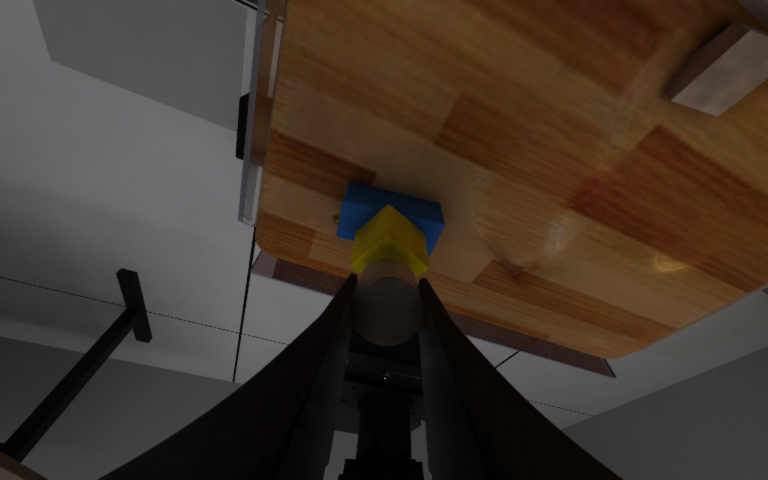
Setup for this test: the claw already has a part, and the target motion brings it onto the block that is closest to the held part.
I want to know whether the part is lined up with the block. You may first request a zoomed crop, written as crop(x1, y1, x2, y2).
crop(300, 190, 490, 380)
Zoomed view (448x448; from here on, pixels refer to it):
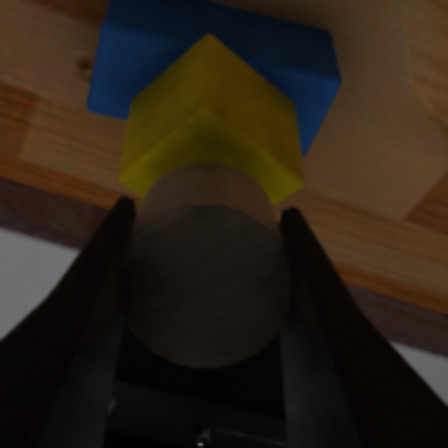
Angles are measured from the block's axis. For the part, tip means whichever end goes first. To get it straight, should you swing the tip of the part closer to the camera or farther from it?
closer
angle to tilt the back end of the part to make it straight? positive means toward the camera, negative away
-29°
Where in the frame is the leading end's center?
(206, 229)
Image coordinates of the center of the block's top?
(210, 184)
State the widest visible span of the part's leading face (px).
142 px
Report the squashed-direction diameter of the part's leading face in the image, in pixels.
134 px
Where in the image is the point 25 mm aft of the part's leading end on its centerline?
(205, 278)
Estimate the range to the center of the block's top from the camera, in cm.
15.4 cm
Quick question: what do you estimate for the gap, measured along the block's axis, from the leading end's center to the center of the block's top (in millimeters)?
14.0 mm
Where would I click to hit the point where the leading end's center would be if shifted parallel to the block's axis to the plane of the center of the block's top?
(207, 183)
